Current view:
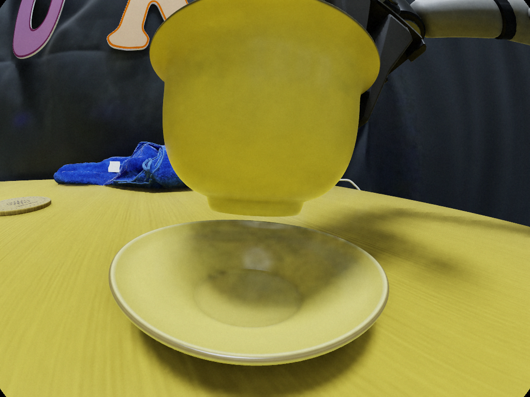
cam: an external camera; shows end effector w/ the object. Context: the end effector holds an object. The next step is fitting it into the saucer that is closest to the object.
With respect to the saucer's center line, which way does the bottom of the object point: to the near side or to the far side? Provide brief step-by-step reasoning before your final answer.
If it were straight, the object would be seen about 78° from end-on
It's seen about 84° from end-on
Its upper end leans 84 - 78 = 6° to the far side, so its bottom points to the near side
So: near side
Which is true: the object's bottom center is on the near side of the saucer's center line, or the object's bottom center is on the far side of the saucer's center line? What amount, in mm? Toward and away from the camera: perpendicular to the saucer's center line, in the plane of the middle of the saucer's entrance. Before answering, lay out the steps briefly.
Bottom at (254, 211), saucer at (250, 253)
Gap along the axis ≈ 13.9 mm
Pushed straight in, it lands at (252, 246)
Its miss has a component of 7.5 px to the far side
Scale that way ≈ 1.0 px/mm
Offset = 7.5 / 1.0 = 7.5 mm
So: far side, 7.5 mm
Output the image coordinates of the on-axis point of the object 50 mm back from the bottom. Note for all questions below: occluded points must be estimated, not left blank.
(264, 84)
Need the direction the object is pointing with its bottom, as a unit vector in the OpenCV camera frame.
[-0.07, 1.00, 0.04]
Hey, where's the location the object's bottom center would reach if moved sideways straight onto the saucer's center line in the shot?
(252, 215)
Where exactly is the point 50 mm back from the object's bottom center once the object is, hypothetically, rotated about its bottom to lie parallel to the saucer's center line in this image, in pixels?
(263, 78)
